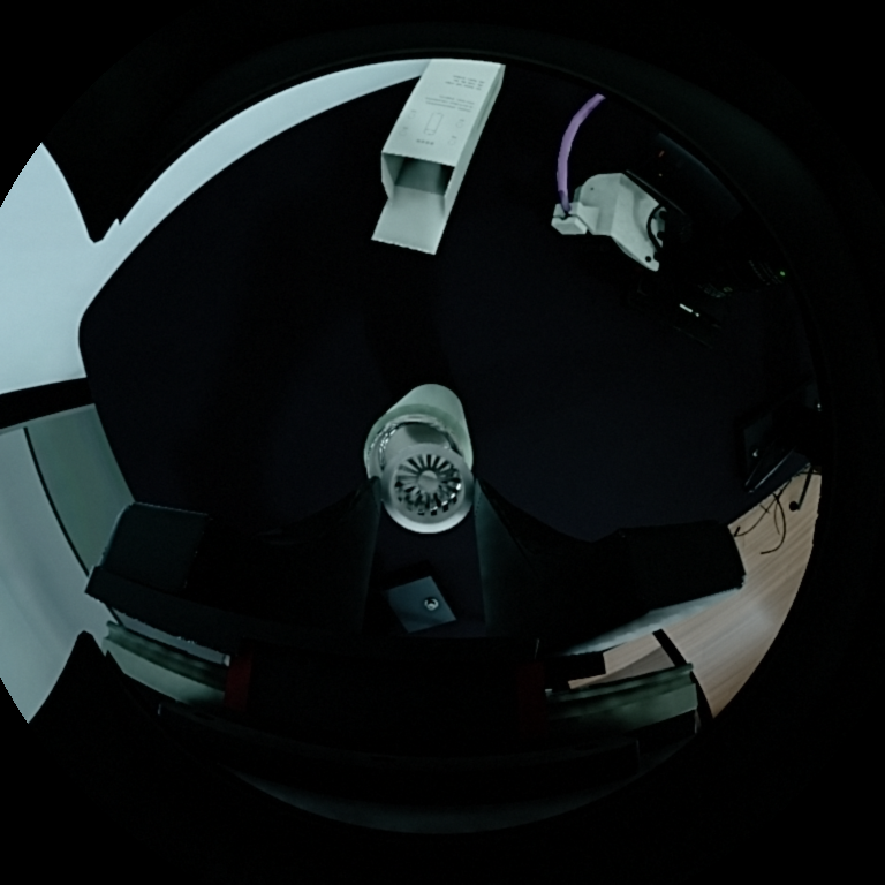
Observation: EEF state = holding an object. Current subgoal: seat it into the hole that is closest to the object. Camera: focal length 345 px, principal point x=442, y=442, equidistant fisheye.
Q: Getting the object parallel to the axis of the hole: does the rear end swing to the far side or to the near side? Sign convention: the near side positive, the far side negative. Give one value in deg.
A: -1
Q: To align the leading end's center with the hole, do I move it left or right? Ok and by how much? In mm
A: 8 mm left
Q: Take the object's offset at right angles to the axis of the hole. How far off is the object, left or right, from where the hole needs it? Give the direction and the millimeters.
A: 8 mm right
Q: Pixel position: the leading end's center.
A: x=428, y=477
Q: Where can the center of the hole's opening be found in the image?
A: x=414, y=468
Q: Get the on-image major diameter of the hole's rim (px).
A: 93
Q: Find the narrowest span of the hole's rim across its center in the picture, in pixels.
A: 88
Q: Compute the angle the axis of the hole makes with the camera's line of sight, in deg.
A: 19
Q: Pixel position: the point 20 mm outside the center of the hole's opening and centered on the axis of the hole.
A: x=410, y=482
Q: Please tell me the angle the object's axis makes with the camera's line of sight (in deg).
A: 19
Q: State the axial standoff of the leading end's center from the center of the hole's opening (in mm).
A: 7
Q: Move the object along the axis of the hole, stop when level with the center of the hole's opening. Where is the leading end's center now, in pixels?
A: x=429, y=473
